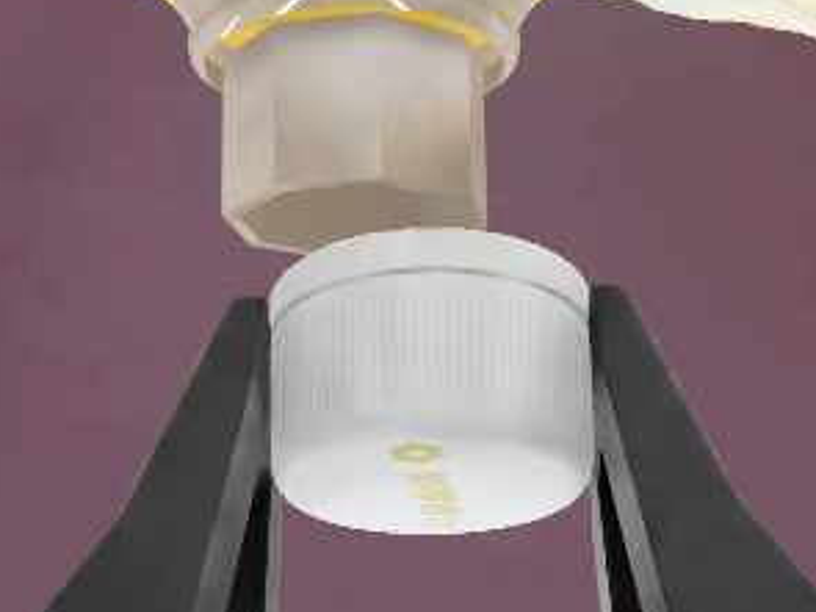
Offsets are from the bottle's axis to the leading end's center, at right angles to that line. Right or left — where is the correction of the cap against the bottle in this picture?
Left
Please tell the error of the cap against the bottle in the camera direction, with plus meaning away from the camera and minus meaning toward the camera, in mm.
+3 mm
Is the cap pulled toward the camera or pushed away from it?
pushed
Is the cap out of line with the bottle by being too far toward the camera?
No
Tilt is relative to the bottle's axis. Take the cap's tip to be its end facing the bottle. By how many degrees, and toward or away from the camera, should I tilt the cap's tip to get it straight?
11 degrees, toward the camera.
